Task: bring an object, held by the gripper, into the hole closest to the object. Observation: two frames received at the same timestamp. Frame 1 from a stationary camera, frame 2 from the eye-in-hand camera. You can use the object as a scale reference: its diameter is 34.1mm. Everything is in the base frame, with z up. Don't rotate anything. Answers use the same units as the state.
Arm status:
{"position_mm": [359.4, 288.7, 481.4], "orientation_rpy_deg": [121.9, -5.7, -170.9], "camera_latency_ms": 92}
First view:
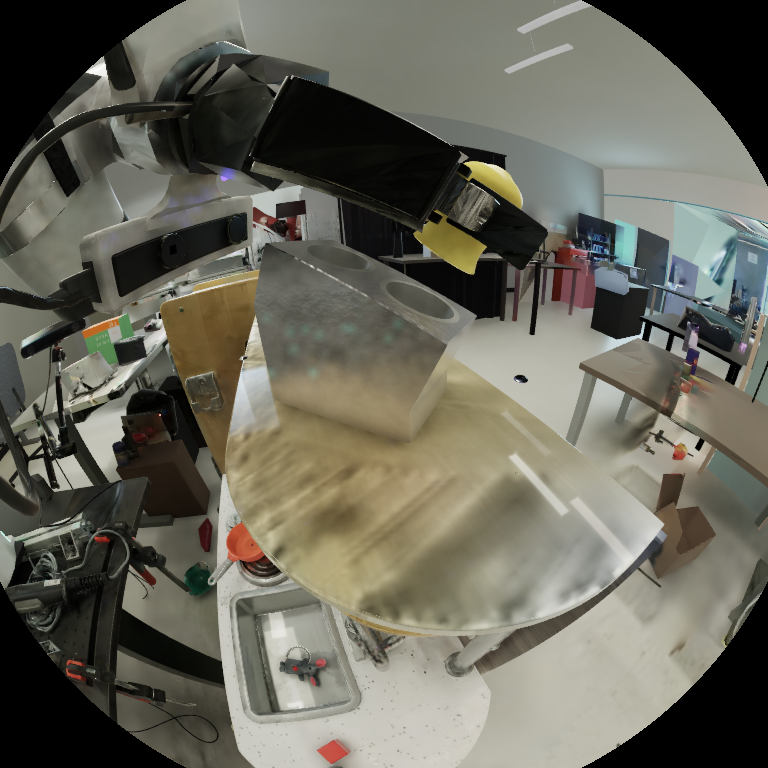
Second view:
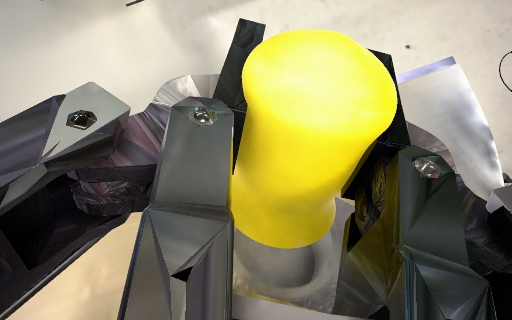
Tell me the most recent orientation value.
[121.9, -5.7, -170.9]
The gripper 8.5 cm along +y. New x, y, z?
[359.4, 373.7, 481.4]
